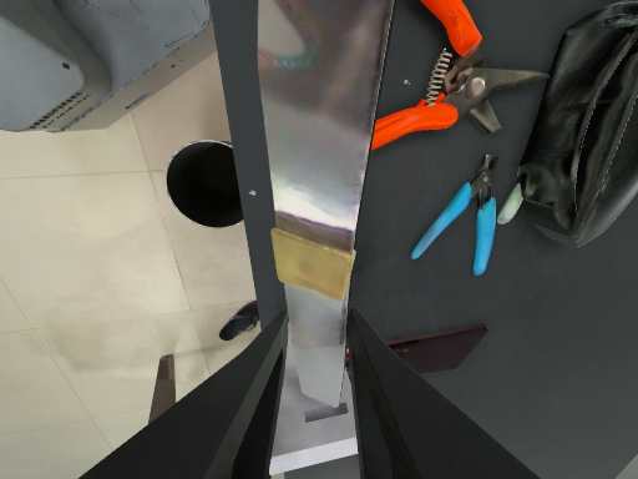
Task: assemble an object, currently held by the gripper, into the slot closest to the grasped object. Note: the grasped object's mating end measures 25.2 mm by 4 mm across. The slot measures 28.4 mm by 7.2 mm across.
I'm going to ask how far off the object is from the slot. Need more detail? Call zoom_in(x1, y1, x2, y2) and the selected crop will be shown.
zoom_in(240, 280, 420, 460)
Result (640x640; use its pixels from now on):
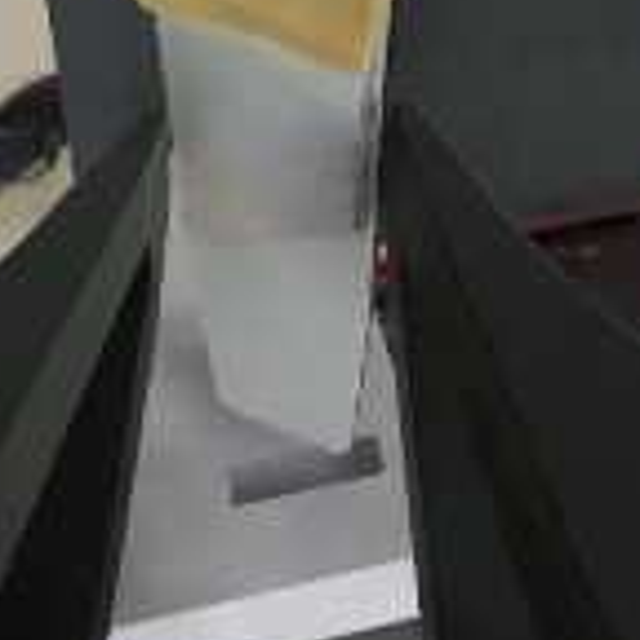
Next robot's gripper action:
Tilt the object's back end 13.7° further from the camera, pivoting on its leading end. Turn it 32.8° anticlockwise, as seen from its back end. Move the object 3.5 mm to the right. Then slide it straight in.
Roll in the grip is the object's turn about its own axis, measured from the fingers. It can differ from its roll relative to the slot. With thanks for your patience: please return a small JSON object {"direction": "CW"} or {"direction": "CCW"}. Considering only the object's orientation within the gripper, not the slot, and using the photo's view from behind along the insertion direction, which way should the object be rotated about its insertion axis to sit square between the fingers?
{"direction": "CCW"}
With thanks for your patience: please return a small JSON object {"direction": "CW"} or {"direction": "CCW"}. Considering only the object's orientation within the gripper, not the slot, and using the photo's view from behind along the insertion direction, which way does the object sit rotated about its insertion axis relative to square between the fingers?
{"direction": "CW"}
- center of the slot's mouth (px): [306, 469]
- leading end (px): [282, 419]
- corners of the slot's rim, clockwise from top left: [227, 466], [375, 434], [386, 472], [232, 507]
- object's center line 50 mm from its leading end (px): [280, 284]
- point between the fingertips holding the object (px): [276, 147]
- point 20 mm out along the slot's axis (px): [301, 400]
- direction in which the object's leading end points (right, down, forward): [0.01, 0.77, 0.63]
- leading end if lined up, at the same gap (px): [302, 417]
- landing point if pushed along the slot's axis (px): [286, 471]
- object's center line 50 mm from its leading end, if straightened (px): [264, 213]
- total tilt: 13.9°
